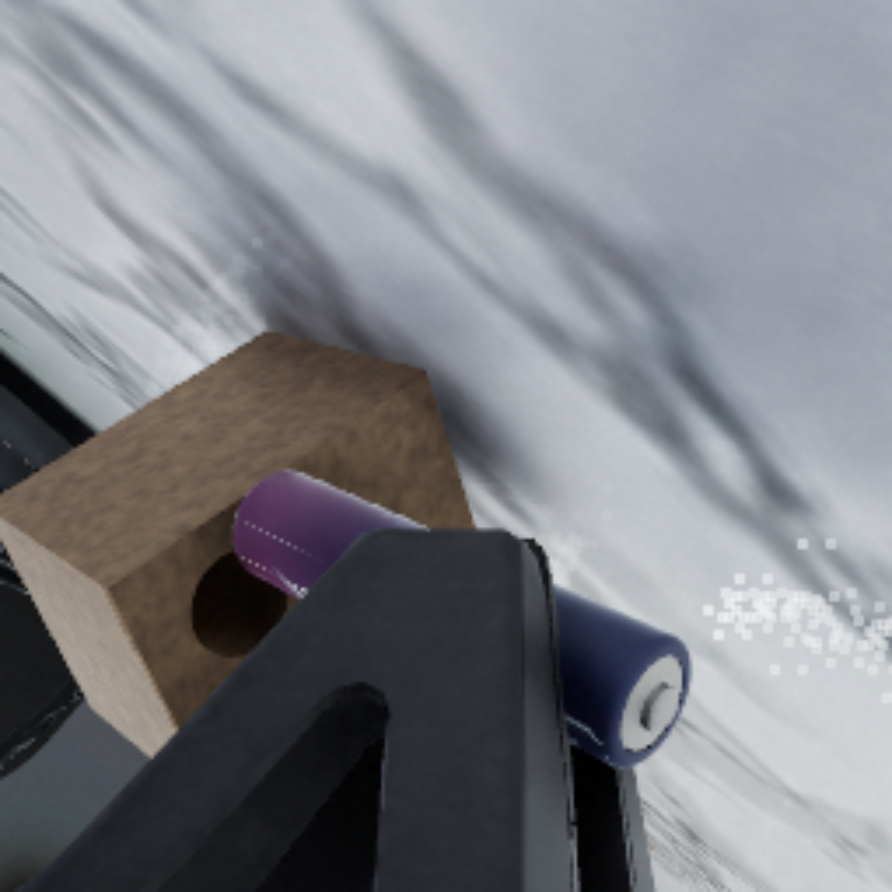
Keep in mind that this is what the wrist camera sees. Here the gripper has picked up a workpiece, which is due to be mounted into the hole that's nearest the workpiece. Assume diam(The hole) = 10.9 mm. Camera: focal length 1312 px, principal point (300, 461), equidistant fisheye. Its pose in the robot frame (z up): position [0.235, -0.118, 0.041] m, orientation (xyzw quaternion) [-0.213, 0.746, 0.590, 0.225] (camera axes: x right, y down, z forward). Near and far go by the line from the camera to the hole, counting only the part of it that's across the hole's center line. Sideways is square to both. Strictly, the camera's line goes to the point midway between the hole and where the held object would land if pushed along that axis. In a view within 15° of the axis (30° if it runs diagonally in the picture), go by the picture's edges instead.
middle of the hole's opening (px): (240, 603)
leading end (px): (272, 521)
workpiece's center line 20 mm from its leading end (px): (425, 595)
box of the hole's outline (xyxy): [191, 548, 288, 657]
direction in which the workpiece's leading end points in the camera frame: [-0.63, -0.27, 0.73]
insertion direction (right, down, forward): [-0.56, -0.22, 0.80]
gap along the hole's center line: 3 mm
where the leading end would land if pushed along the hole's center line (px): (256, 513)
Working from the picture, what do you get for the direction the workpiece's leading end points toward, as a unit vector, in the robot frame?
[0.73, 0.68, 0.01]
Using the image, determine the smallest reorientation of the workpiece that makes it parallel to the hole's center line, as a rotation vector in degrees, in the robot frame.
[-1, 0, 6]
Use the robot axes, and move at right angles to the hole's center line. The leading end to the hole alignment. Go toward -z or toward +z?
+z
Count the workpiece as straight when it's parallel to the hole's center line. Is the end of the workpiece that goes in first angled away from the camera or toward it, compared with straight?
toward
